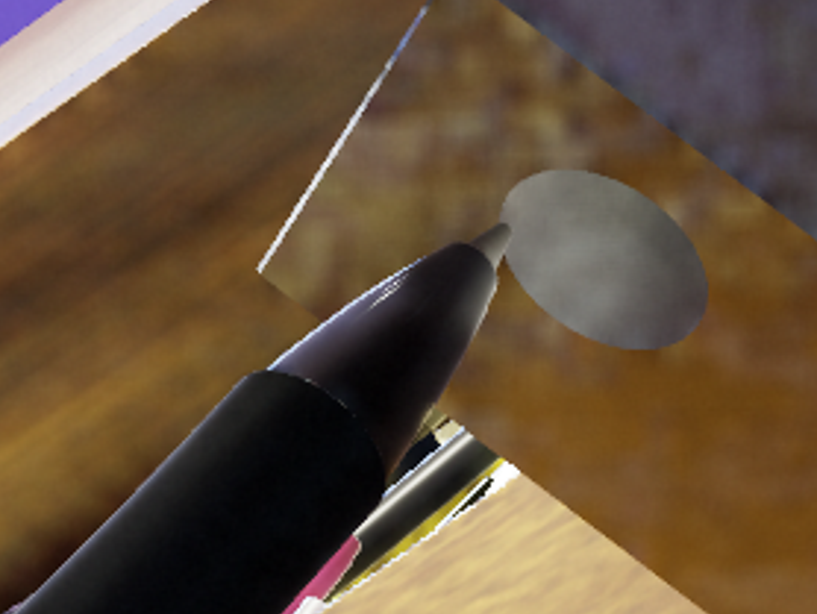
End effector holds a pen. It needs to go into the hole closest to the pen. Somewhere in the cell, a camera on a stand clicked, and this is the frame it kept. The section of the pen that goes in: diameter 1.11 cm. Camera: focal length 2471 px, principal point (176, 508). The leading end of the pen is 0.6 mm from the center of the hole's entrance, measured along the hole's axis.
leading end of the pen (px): (506, 228)
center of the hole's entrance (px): (601, 261)
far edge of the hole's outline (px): (556, 319)
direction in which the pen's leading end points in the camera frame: [0.60, -0.64, 0.48]
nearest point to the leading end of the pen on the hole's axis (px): (597, 267)
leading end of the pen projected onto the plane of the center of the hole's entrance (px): (510, 222)
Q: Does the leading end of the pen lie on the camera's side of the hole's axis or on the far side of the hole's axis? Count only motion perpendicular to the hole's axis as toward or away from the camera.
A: far side
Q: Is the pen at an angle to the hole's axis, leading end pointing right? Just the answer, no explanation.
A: yes
